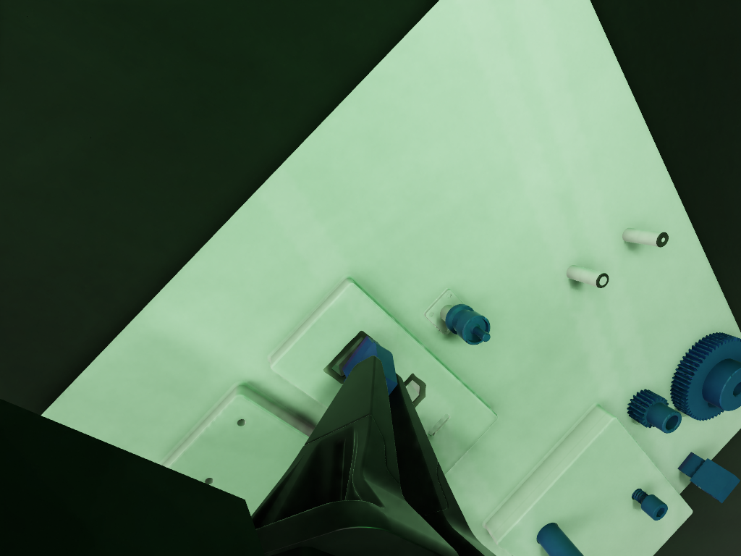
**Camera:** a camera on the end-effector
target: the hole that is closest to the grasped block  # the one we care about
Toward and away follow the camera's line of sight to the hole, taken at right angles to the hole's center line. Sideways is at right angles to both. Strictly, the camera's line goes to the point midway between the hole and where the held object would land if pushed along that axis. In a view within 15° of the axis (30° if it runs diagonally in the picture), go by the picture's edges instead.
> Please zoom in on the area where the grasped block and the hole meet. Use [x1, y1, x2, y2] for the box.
[310, 310, 410, 410]
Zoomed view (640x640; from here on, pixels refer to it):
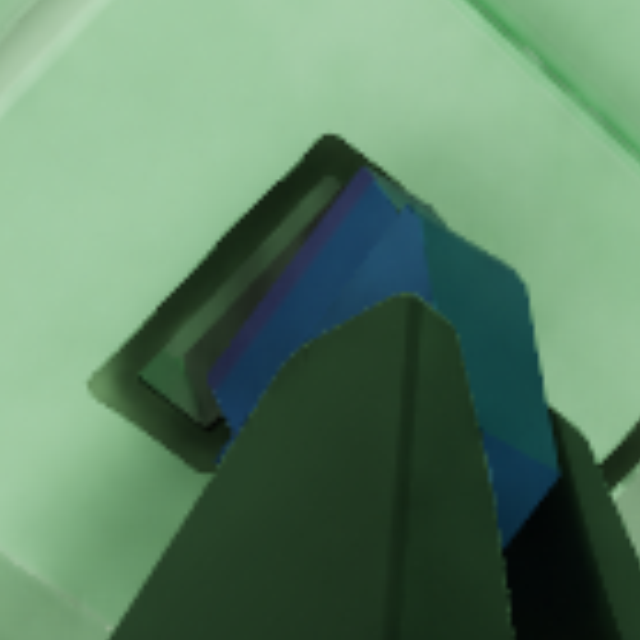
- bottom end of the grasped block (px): (319, 291)
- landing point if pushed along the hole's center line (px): (312, 278)
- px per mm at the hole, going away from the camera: 12.6
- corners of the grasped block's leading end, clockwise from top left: (362, 163), (433, 205), (277, 415), (203, 377)

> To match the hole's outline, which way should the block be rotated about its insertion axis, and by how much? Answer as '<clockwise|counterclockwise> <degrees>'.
clockwise 8

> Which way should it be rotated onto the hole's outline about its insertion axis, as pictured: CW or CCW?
CW

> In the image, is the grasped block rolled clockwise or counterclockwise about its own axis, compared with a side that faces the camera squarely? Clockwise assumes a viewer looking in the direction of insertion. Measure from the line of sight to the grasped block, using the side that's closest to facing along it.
counterclockwise

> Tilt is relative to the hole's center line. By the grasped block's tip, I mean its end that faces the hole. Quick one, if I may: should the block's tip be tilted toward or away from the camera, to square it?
Away

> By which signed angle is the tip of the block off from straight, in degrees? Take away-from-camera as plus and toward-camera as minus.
-4°

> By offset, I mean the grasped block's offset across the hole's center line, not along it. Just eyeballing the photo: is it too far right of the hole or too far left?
It's too far right.
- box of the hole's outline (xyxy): [133, 171, 400, 436]
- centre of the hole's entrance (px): (268, 305)

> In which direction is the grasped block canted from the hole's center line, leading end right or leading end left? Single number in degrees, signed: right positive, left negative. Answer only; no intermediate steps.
-1
